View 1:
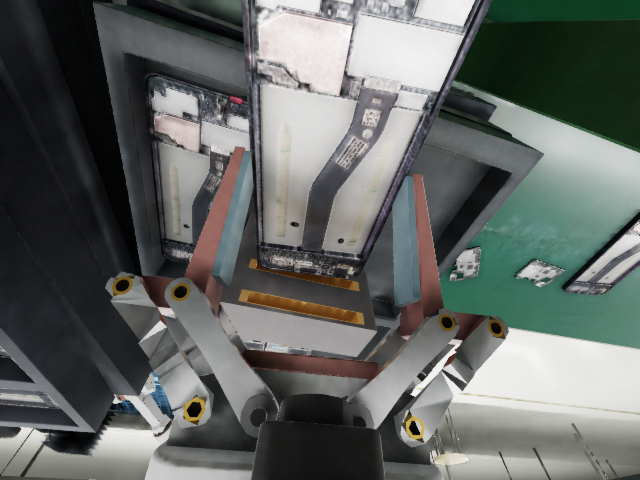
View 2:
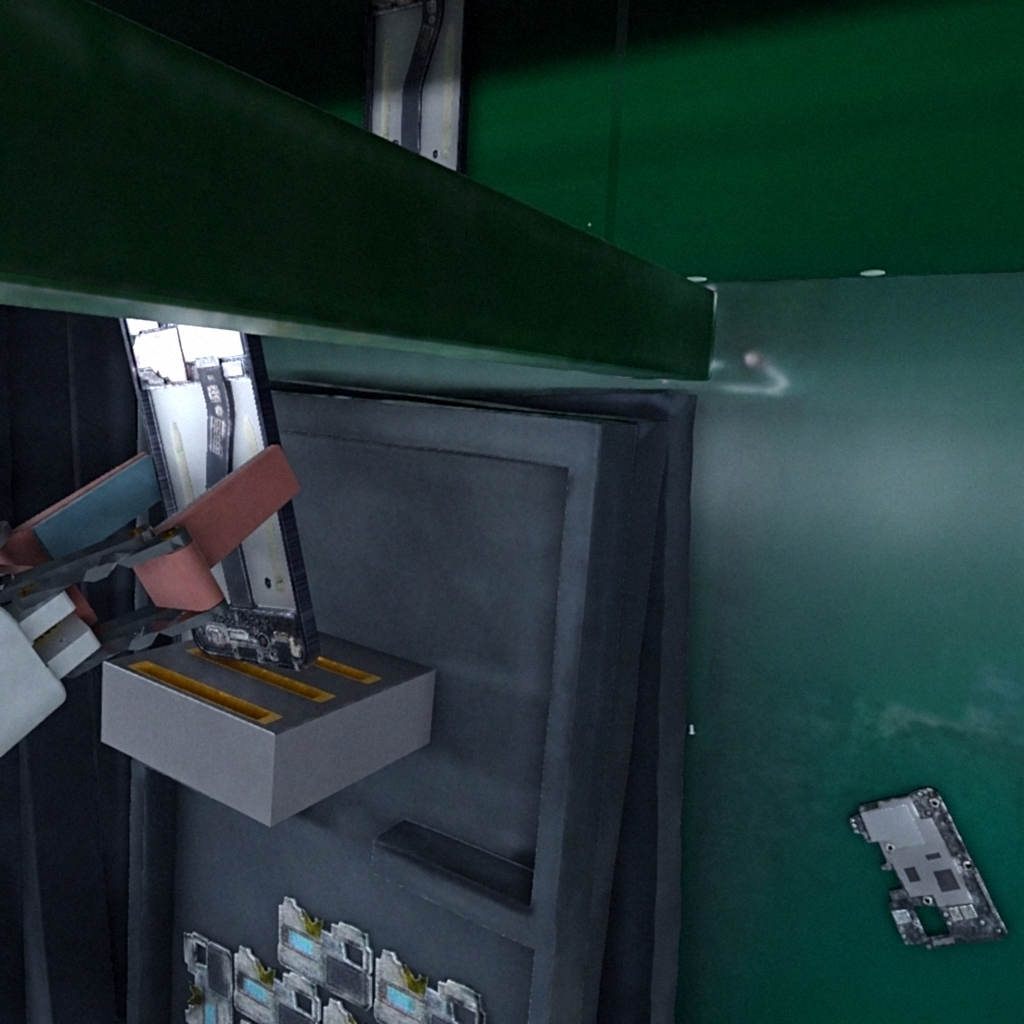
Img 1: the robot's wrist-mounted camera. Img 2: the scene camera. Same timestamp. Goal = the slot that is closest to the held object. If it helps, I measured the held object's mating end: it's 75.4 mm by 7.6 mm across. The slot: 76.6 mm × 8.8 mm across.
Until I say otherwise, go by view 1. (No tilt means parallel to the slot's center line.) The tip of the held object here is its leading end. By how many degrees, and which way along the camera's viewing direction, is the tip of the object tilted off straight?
12.0° away from the camera
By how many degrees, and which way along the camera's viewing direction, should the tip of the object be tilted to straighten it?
12.0° toward the camera
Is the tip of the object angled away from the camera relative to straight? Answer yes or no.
yes
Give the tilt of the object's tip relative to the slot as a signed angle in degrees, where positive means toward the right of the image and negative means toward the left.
+6.2°
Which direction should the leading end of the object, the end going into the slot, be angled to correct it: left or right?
left
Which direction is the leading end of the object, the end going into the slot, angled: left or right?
right
